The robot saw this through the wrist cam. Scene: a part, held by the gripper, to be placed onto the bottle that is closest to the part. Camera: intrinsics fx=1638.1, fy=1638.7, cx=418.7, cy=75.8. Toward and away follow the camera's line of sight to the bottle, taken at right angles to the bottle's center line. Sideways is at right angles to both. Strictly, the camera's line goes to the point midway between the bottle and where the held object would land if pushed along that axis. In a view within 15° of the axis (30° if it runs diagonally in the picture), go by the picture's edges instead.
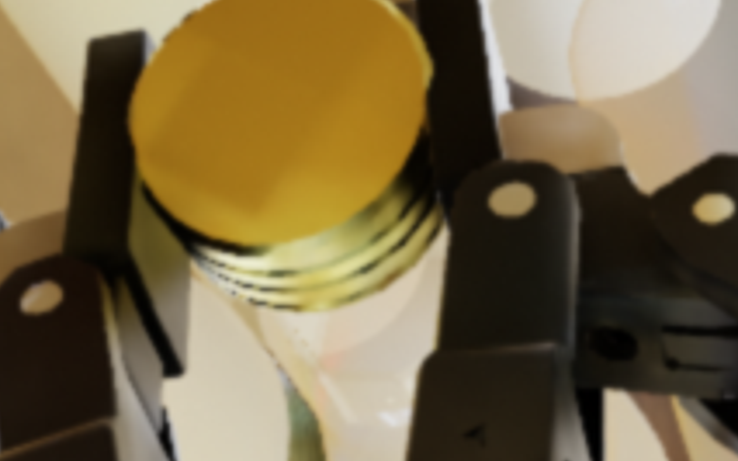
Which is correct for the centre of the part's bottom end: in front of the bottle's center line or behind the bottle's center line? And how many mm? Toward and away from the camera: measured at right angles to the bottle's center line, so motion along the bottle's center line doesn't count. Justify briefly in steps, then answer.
Bottom at [315, 173], bottle at [378, 279]
Gap along the axis ≈ 22.6 mm
Pushed straight on, it lands at [369, 269]
Its miss has a component of 13.2 px away from the viewer
Scale that way ≈ 6.57 px/mm
Offset = 13.2 / 6.57 = 2.0 mm
Final answer: 2.0 mm behind
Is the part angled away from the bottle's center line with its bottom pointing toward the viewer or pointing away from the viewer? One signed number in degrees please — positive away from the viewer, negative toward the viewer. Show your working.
If it were straight, the part would be seen about 38° from end-on
It's seen about 29° from end-on
Its back end leans 38 - 29 = 9° toward the viewer, so its bottom points away from the viewer
Final answer: 9
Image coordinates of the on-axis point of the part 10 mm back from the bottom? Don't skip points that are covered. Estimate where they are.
[294, 136]
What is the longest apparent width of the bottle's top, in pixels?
254
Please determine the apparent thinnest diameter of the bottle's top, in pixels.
211
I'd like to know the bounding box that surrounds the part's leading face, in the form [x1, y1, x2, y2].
[173, 44, 460, 312]
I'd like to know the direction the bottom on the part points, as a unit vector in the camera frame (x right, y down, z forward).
[0.18, 0.47, 0.87]
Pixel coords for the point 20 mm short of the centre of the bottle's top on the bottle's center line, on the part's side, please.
[331, 196]
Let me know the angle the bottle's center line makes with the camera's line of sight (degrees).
34
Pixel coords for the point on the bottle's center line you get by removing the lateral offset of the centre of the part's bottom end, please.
[324, 184]
